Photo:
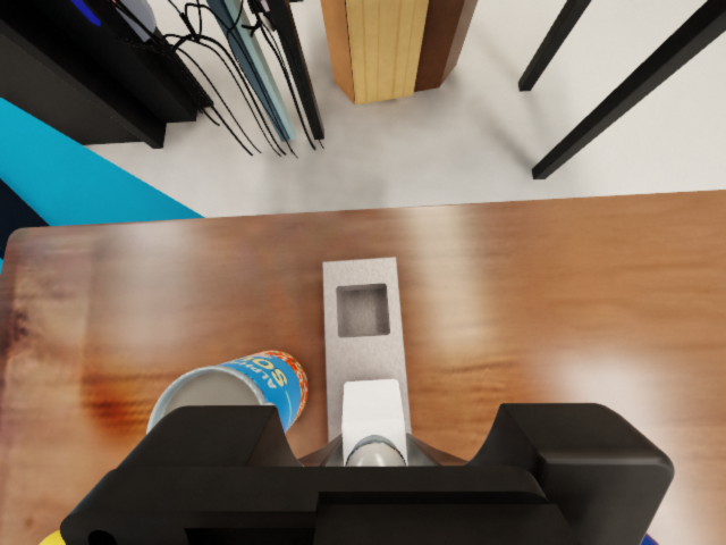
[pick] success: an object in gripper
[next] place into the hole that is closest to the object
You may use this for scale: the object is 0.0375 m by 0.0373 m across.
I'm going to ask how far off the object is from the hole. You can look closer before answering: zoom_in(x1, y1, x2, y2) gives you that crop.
zoom_in(280, 300, 450, 470)
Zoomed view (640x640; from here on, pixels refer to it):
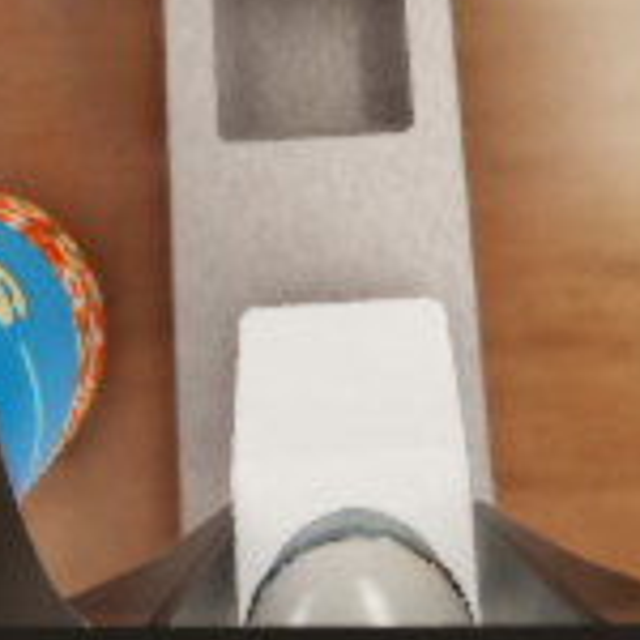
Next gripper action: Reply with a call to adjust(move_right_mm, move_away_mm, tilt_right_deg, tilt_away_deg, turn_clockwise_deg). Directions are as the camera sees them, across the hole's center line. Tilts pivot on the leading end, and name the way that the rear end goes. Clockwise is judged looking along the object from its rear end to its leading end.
adjust(-2.0, 9.4, -2, -4, 0)
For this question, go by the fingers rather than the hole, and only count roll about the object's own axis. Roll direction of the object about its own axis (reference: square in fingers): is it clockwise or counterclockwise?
Counterclockwise
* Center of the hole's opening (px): [335, 453]
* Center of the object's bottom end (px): [348, 406]
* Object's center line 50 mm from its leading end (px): [356, 571]
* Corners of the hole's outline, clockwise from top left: [226, 347], [431, 337], [449, 565], [235, 574]
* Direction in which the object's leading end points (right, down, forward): [0.02, 0.11, 0.99]
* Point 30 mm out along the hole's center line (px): [329, 532]
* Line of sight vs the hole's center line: 20°
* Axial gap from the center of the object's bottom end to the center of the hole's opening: 3 mm
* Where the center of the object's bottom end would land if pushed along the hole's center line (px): [348, 400]
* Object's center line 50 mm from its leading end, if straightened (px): [343, 540]
